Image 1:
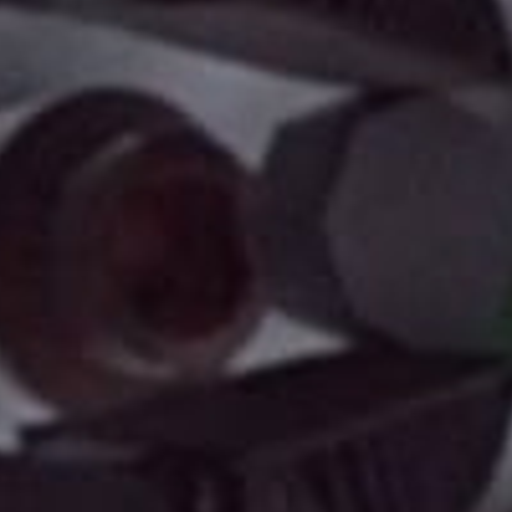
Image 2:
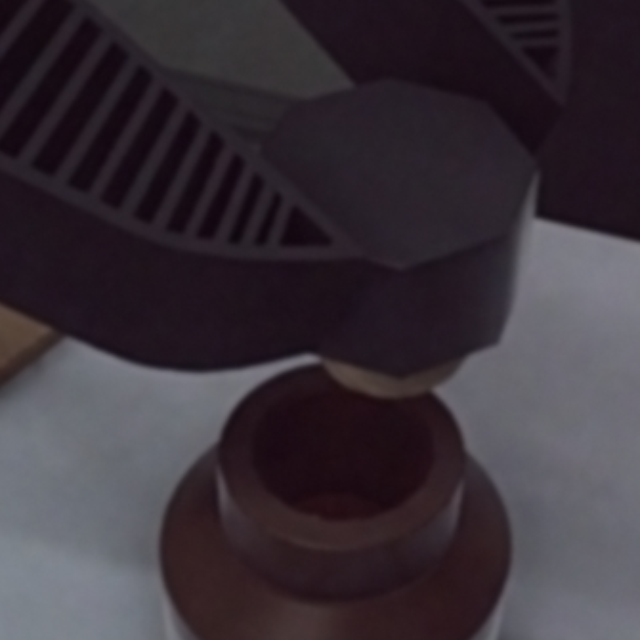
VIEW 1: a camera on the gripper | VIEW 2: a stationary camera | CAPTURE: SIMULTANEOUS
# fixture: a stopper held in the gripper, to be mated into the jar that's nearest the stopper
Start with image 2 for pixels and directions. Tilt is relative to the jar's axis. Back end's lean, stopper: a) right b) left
b
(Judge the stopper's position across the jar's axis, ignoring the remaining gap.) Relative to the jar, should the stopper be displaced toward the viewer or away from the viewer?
Away from the viewer
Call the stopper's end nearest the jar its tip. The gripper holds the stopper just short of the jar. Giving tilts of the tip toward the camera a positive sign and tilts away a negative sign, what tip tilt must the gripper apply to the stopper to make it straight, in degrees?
+3°
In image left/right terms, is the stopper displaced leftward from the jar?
No
